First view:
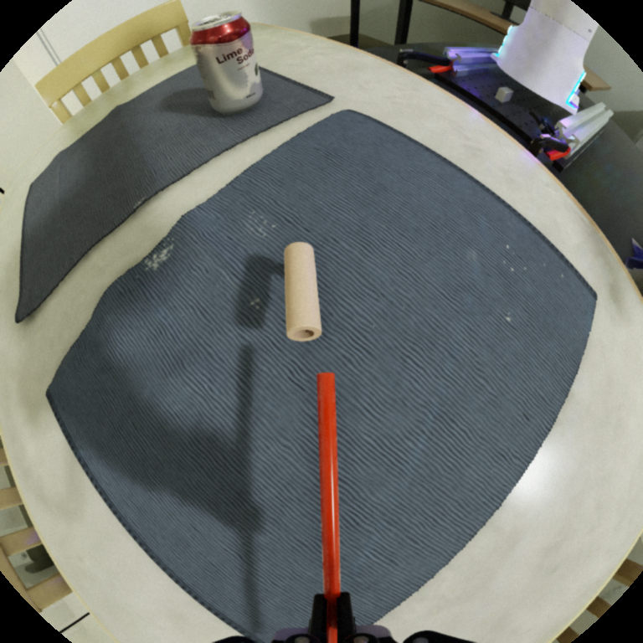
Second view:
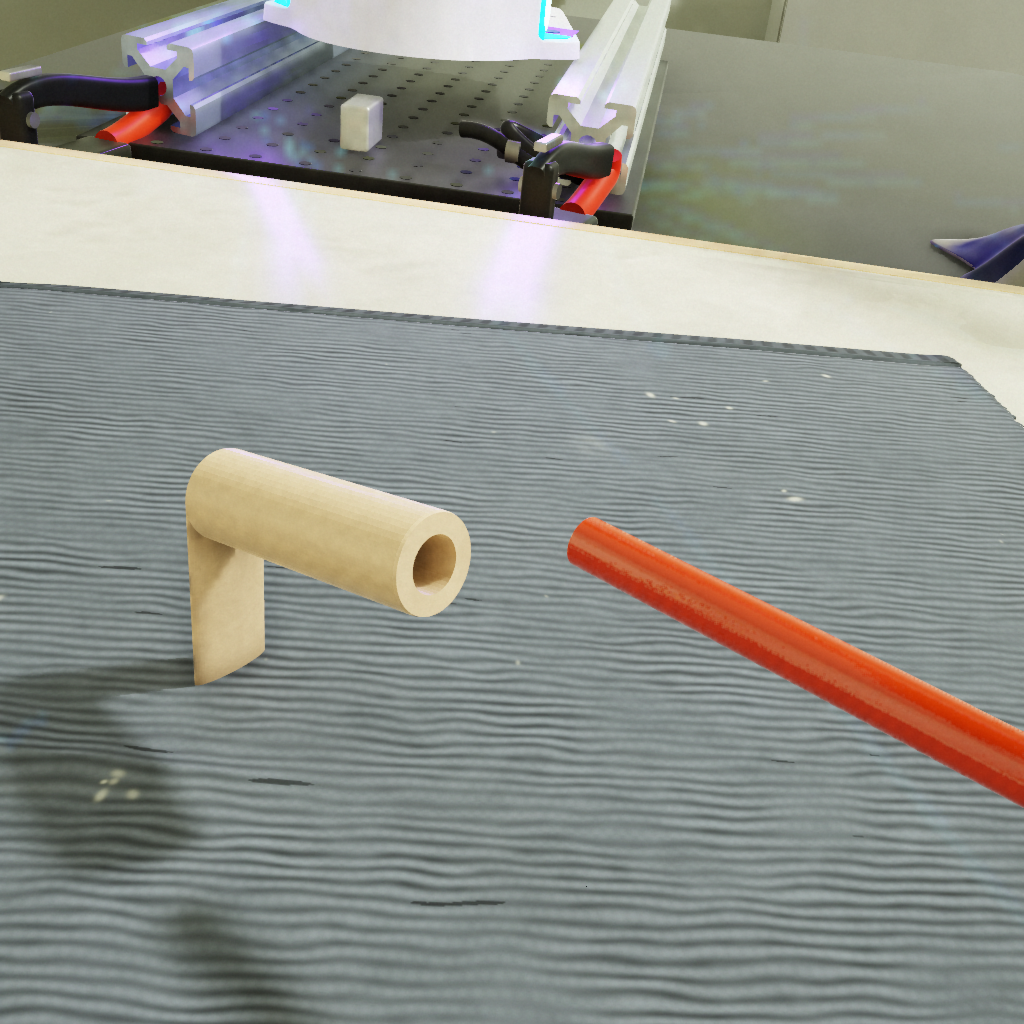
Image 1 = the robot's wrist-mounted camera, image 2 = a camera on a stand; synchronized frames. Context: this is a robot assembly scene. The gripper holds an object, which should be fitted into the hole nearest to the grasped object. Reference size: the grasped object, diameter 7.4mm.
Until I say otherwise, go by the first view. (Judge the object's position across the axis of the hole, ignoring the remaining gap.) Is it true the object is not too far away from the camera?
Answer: Yes

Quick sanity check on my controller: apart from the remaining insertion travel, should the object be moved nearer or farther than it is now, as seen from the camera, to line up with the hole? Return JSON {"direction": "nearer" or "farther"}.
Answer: {"direction": "farther"}

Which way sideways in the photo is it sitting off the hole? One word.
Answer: right

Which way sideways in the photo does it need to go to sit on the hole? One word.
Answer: left

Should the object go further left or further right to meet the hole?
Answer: left

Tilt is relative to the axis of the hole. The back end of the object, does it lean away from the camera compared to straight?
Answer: Yes

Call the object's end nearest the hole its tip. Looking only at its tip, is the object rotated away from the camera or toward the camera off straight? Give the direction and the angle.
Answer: Toward the camera, 9°

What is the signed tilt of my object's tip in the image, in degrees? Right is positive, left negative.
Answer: 4°

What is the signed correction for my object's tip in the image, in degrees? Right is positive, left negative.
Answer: -4°
